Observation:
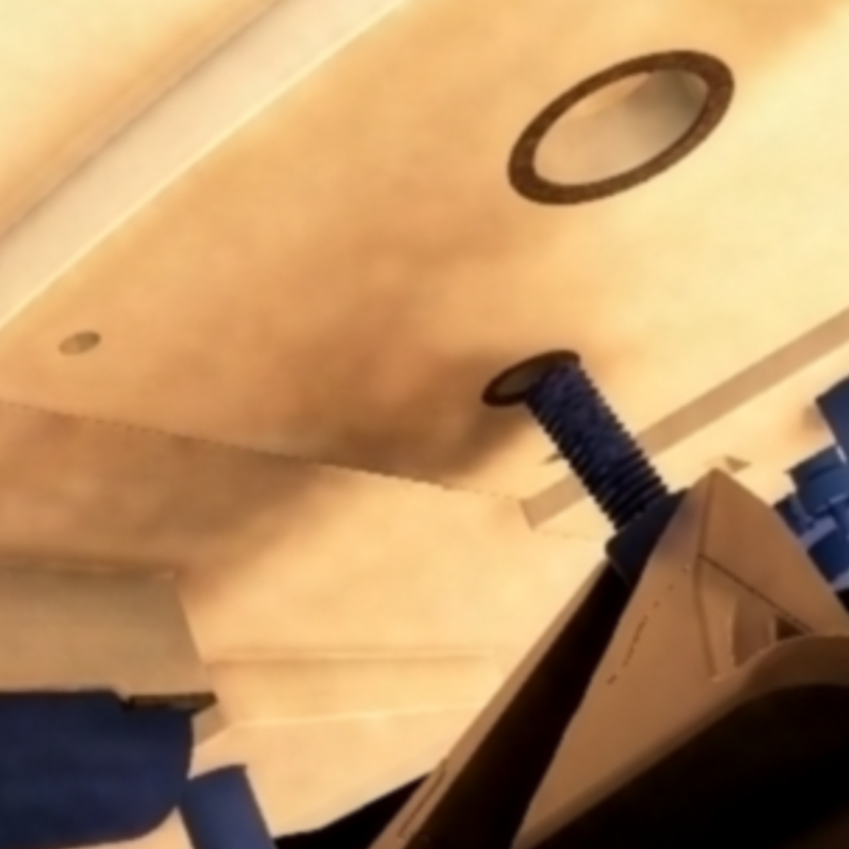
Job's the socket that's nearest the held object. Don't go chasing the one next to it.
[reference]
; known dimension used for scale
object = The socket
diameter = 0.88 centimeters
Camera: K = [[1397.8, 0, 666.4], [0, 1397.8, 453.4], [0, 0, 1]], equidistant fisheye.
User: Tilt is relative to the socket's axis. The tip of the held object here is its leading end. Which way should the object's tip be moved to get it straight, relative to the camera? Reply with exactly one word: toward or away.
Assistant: away
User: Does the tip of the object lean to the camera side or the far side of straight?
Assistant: It leans to the camera side, by 6°.
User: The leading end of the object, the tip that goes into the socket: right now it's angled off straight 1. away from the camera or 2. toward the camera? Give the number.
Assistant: 2
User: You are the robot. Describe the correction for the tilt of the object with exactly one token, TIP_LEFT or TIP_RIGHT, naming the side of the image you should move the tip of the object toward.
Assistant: TIP_RIGHT
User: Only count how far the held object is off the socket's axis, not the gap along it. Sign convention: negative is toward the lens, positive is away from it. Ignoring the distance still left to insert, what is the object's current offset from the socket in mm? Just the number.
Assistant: -2.0
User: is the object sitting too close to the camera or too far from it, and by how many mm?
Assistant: too close to the camera, 2.0 mm
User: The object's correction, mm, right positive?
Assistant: -2.0 mm
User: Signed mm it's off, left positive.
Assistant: -2.0 mm
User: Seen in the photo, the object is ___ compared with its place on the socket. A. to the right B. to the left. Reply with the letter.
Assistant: A
